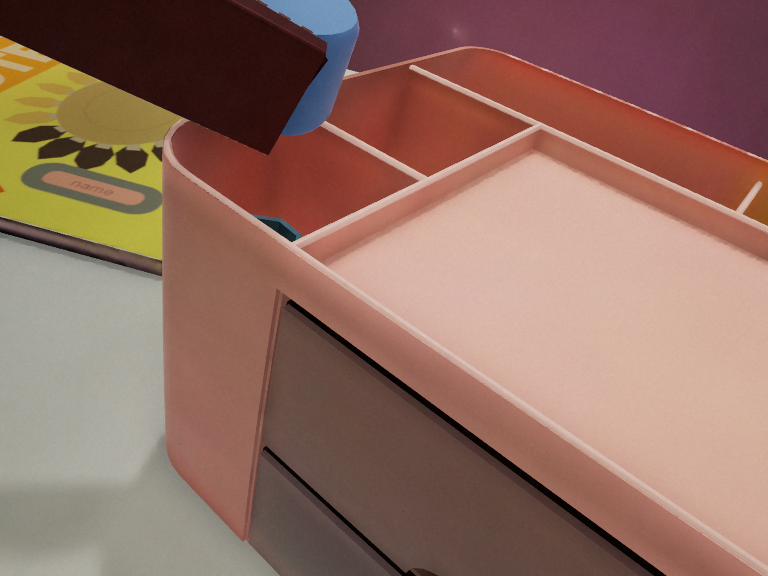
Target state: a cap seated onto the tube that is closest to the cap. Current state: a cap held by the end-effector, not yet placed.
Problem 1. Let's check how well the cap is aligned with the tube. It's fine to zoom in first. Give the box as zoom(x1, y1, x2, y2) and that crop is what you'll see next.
zoom(0, 0, 440, 440)
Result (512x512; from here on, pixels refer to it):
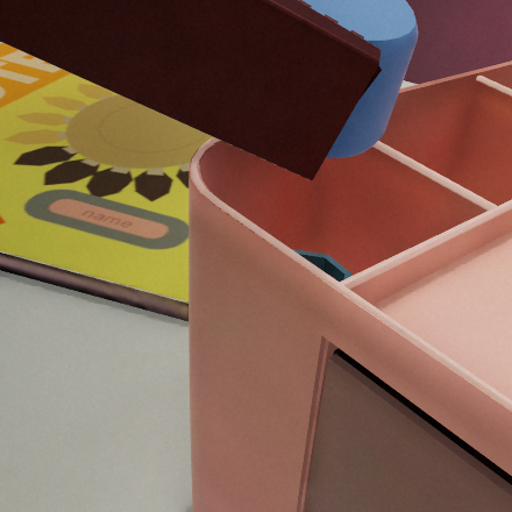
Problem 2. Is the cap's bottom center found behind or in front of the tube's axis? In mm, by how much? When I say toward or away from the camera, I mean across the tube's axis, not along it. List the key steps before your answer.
Bottom at (310, 116), tube at (301, 277)
Gap along the axis ≈ 33.3 mm
Pushed straight on, it lands at (298, 275)
Its miss has a component of 1.7 px away from the viewer
Scale that way ≈ 2.84 px/mm
Offset = 1.7 / 2.84 = 0.6 mm
Answer: 0.6 mm behind
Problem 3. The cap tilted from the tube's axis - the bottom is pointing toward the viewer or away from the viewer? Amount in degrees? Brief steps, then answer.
If it were straight, the cap would be seen about 67° from end-on
It's seen about 59° from end-on
Its top leans 67 - 59 = 8° toward the viewer, so its bottom points away from the viewer
Answer: 8° away
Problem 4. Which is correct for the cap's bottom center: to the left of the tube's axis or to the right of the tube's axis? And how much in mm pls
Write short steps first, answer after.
Bottom at (310, 116), tube at (301, 277)
Gap along the axis ≈ 33.3 mm
Pushed straight on, it lands at (298, 275)
Its miss has a component of 2.7 px to the left
Scale that way ≈ 5.09 px/mm
Offset = 2.7 / 5.09 = 0.5 mm
Answer: 0.5 mm left
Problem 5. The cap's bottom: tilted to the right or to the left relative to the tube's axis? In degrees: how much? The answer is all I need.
6° left
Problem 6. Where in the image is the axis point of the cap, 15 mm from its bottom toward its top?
(326, 33)
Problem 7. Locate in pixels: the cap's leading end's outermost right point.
(382, 132)
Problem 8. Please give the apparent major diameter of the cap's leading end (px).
152
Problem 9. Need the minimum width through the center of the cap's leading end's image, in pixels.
77
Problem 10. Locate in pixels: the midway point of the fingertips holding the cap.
(350, 58)
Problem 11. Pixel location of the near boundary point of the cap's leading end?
(305, 158)
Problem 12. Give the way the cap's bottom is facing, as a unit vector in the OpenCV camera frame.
[-0.30, 0.66, 0.69]
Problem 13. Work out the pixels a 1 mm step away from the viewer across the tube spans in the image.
2.9
